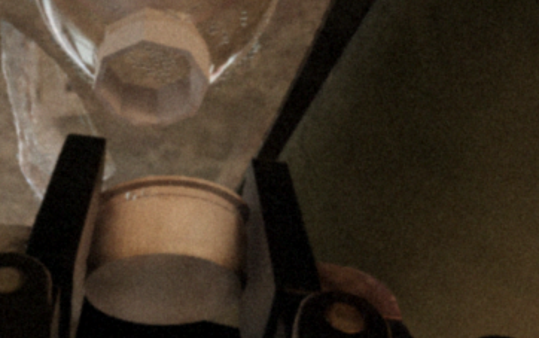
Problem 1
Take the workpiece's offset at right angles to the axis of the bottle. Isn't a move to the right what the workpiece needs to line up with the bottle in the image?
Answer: No
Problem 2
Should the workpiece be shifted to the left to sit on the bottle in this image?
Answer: Yes
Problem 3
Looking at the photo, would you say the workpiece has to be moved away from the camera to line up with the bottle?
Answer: No
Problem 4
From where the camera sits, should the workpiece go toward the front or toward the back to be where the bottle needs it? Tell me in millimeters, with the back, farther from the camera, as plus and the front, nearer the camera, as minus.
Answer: -3.8 mm
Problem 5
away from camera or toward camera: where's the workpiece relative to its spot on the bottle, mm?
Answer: away from camera, 3.8 mm
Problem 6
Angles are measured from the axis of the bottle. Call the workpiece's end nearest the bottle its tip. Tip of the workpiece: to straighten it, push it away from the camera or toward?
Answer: Away
